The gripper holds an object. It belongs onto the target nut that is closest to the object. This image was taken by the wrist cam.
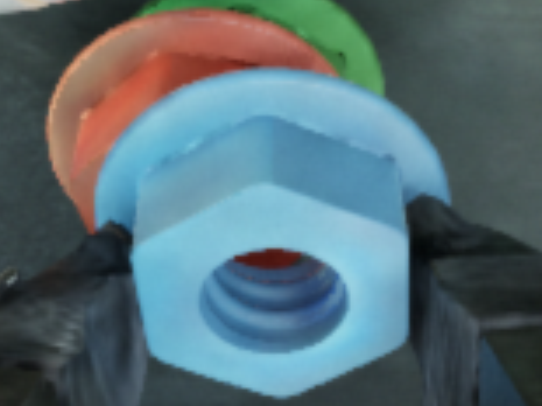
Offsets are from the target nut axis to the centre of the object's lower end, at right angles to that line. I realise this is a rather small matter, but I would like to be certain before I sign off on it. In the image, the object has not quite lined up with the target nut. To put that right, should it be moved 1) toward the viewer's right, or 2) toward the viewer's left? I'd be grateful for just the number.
2
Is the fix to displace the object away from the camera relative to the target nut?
Yes
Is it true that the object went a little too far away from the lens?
No
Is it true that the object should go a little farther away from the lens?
Yes
